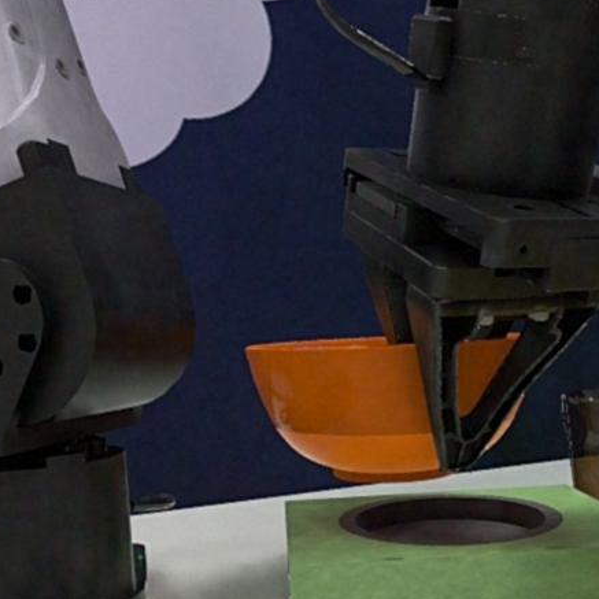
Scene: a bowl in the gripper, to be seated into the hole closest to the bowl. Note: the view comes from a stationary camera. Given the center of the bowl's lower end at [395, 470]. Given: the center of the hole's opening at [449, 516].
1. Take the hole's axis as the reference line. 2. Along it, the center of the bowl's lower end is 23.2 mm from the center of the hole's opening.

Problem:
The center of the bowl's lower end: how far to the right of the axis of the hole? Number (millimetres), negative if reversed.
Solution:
-22.3
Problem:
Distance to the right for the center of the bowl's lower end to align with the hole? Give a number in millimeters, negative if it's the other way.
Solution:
+22.3
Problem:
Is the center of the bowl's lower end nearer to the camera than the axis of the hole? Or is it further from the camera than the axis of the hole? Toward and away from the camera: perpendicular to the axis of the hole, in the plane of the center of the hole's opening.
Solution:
nearer
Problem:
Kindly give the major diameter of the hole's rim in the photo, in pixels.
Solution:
190 px
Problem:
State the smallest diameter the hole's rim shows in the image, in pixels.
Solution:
44 px
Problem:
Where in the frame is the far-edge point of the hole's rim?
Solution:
[446, 497]
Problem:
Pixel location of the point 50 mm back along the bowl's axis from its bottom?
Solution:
[391, 351]
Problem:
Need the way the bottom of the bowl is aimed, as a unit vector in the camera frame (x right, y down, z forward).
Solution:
[0.04, 0.99, 0.16]
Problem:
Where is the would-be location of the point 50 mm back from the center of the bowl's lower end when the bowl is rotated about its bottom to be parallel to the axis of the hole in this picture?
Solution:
[391, 351]
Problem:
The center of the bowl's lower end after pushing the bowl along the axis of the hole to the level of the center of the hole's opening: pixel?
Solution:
[397, 524]
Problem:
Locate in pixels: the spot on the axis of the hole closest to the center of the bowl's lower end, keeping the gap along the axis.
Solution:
[447, 464]
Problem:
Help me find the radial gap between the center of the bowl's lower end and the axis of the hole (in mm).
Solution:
25.7 mm
